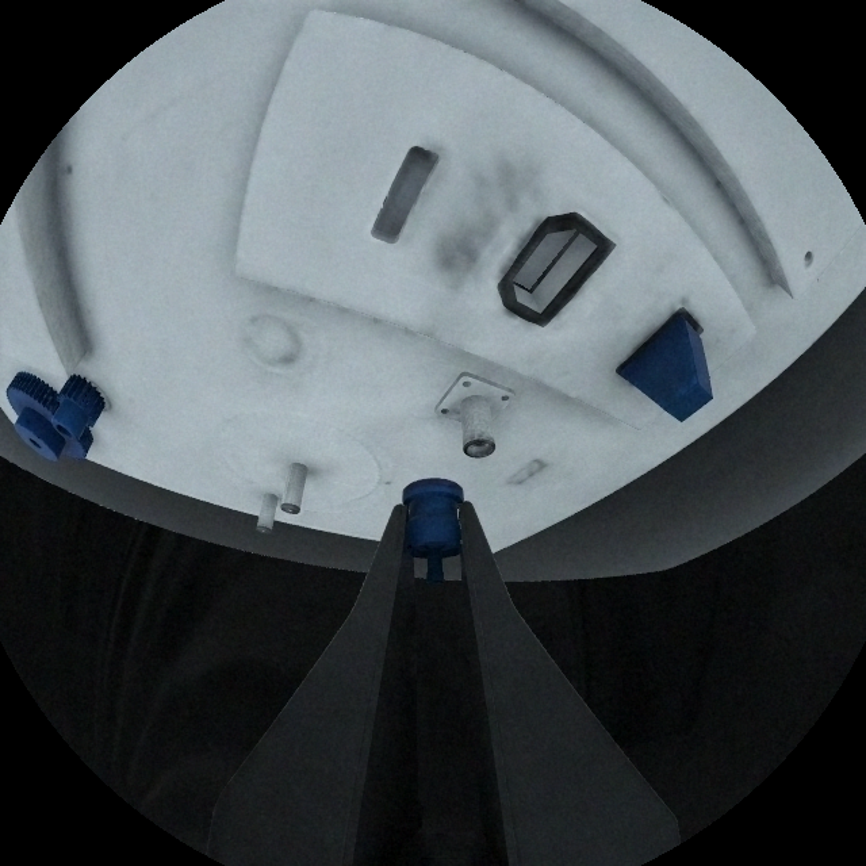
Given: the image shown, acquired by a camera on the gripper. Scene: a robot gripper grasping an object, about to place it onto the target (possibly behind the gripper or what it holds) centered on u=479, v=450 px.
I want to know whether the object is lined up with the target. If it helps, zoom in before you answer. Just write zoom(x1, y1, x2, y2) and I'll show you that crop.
zoom(360, 430, 560, 630)
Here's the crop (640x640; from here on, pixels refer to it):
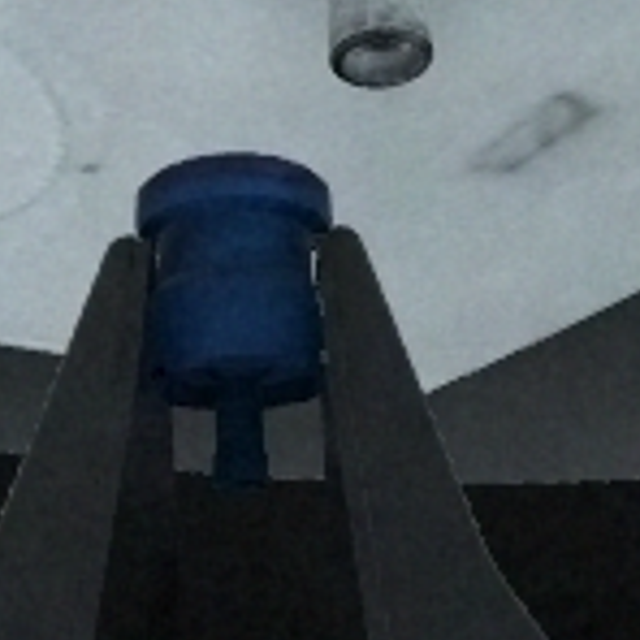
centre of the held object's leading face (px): (233, 195)
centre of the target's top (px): (382, 63)
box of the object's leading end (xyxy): [136, 149, 330, 234]
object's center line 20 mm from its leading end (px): (240, 460)
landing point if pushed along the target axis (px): (232, 69)
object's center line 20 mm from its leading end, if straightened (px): (234, 460)
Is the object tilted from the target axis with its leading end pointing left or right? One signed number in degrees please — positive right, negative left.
-1
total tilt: 1°
